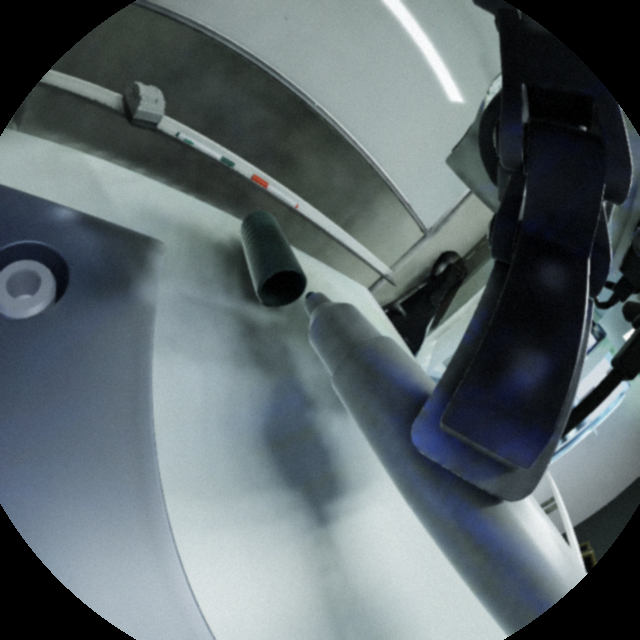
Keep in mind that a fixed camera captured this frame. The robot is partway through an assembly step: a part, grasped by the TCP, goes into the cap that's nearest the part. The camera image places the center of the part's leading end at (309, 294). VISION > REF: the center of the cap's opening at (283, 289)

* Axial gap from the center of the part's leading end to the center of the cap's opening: 8.2 mm
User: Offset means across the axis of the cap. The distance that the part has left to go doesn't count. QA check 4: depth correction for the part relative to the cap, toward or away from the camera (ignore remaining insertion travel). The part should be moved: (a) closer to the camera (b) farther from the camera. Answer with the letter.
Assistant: b
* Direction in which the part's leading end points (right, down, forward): [-0.44, -0.59, 0.68]
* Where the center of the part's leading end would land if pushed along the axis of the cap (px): (300, 277)
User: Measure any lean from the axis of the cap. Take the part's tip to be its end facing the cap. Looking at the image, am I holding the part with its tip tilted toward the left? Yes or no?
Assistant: Yes
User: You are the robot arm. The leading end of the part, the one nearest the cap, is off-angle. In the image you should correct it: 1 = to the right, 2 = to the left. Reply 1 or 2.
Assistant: 1
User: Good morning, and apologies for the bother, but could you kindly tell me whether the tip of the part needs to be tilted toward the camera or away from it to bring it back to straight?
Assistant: Toward
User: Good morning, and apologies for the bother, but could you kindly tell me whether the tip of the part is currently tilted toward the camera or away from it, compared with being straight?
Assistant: Away
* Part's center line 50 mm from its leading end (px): (418, 435)
